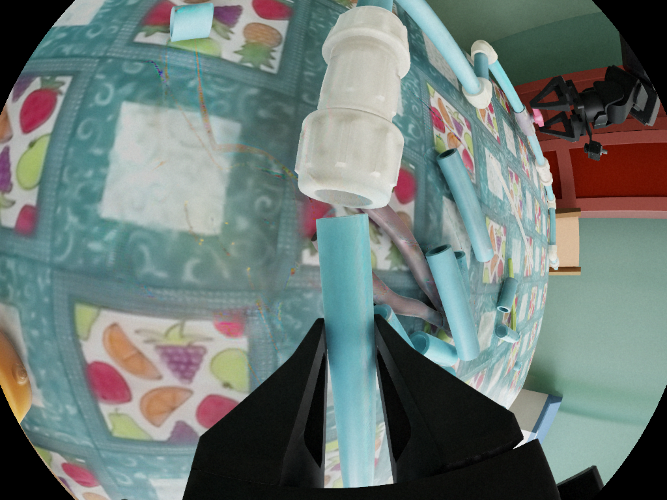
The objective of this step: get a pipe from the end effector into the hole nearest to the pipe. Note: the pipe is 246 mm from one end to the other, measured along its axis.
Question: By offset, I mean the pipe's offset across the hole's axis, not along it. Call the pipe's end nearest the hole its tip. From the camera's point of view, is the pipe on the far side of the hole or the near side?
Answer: The far side

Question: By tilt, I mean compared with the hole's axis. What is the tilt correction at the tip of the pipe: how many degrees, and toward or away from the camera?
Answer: 7° away from the camera

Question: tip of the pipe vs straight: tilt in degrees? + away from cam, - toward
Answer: -7°

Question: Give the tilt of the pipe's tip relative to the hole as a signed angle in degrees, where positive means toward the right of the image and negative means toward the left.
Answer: -14°

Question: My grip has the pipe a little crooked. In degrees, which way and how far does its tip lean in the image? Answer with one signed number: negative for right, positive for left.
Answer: 14°
